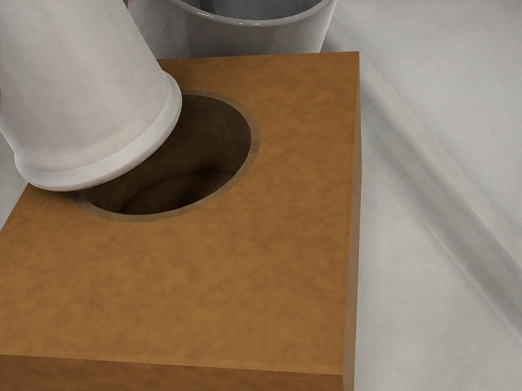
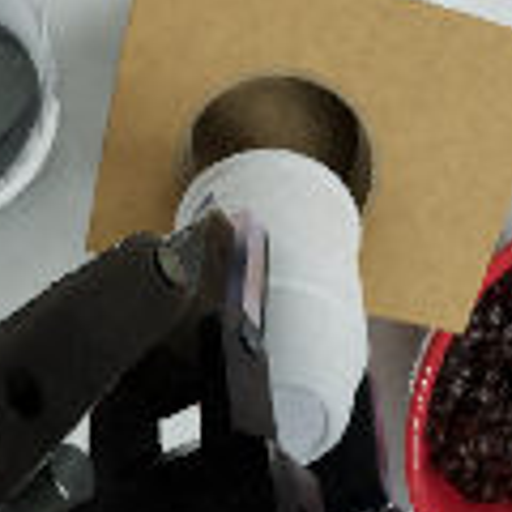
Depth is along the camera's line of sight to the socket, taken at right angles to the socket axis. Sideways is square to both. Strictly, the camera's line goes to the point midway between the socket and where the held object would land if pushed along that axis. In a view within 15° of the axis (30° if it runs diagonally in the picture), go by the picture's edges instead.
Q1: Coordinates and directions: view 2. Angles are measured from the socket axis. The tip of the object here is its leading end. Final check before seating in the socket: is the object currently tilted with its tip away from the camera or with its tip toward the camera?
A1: It is tilted with its tip 9° toward the camera.

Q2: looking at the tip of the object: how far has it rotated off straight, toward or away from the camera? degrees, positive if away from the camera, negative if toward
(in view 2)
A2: -9°

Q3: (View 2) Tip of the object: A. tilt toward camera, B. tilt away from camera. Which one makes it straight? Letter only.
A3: B

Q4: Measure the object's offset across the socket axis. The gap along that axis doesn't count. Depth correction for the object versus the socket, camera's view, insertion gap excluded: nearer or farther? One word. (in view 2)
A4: nearer

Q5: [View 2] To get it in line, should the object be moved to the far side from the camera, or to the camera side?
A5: To the camera side, 14.2 mm.

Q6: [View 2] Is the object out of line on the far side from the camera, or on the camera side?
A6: On the far side from the camera, 14.2 mm.

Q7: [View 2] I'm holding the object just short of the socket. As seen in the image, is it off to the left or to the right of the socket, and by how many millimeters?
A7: To the left, 3.6 mm
